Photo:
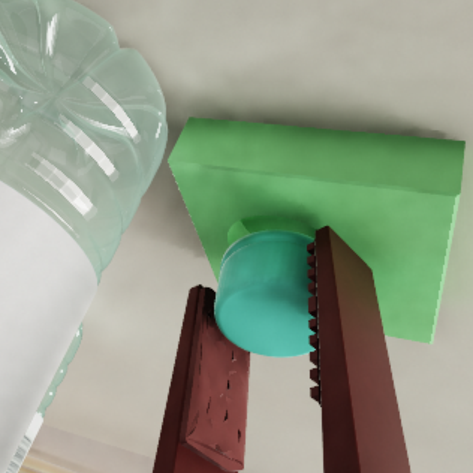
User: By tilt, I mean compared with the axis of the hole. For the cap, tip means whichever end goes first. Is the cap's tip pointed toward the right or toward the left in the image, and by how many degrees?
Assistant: Toward the left, 8°
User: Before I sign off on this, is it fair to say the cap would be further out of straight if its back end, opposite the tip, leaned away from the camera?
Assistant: No
